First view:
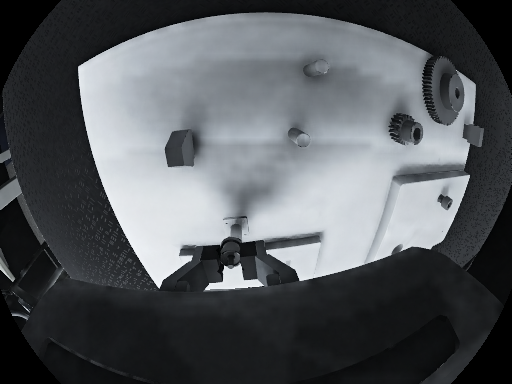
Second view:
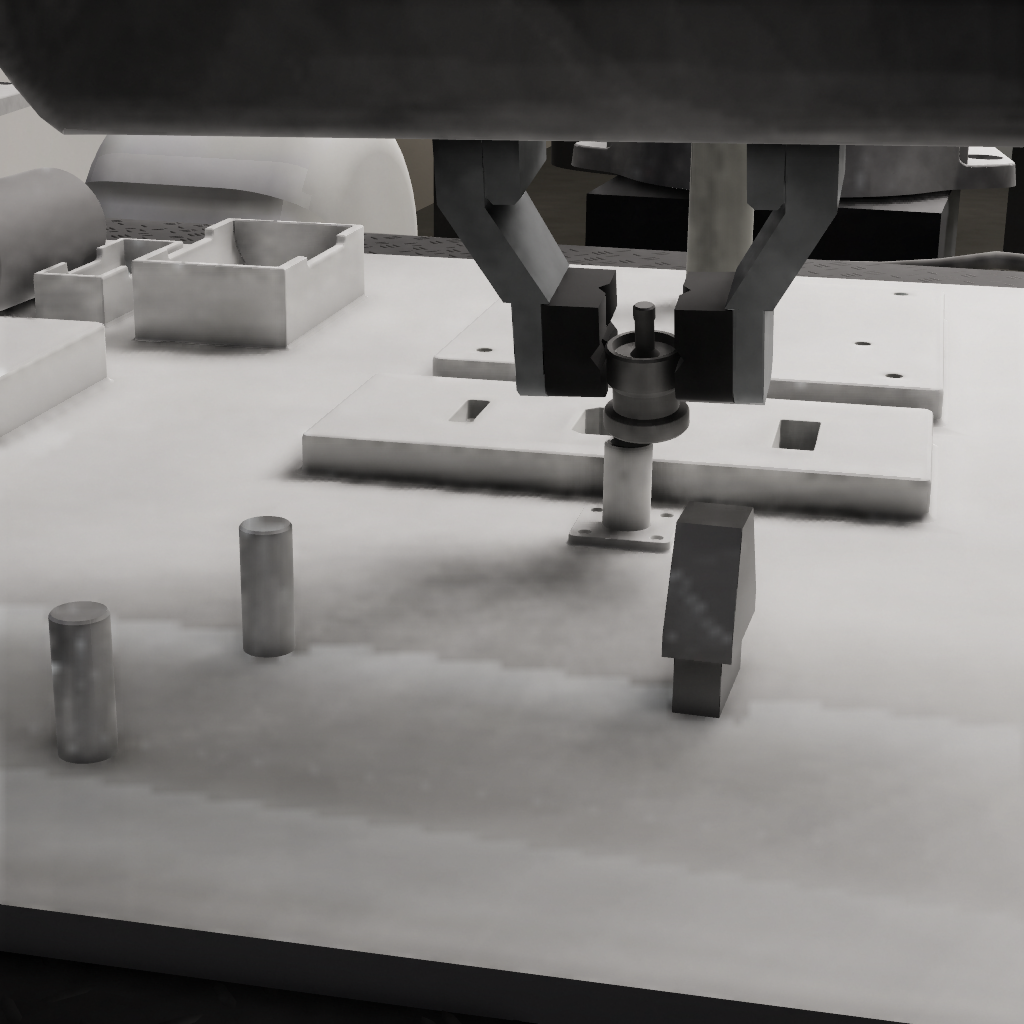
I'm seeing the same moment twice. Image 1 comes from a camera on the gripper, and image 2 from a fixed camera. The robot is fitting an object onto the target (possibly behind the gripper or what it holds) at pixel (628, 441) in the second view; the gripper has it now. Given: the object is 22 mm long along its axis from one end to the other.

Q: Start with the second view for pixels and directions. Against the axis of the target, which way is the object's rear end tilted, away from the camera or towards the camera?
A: Towards

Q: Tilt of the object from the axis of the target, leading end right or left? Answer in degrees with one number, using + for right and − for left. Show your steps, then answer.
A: Leading end at [646, 425]
20 mm back along its center line: [644, 316]
If it were straight, that would be at [650, 310]
The difference has a component of 6.2 px left
At about 6.04 px/mm, that's 6.2 / 6.04 = 1.0 mm
Its rear end leans asin(1.0 / 20) = 3° that way, so its leading end points right
Final answer: 3

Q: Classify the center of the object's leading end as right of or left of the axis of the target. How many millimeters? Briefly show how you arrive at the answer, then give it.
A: Leading end at [646, 425], target at [628, 441]
Gap along the axis ≈ 2.9 mm
Pushed straight on, it lands at [645, 442]
Its miss has a component of 17.1 px right
Scale that way ≈ 5.87 px/mm
Offset = 17.1 / 5.87 = 2.9 mm
Final answer: Right, 2.9 mm
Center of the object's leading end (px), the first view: [231, 245]
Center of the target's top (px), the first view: [235, 241]
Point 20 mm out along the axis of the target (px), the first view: [235, 264]
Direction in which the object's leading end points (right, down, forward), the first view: [-0.08, -0.29, 0.95]
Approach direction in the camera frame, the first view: [-0.07, -0.47, 0.88]
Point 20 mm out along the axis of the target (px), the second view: [632, 326]
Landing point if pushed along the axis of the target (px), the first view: [231, 242]

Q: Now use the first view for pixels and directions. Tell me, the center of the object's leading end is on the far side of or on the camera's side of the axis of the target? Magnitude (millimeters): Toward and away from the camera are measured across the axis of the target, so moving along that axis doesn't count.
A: Far side, 1.0 mm
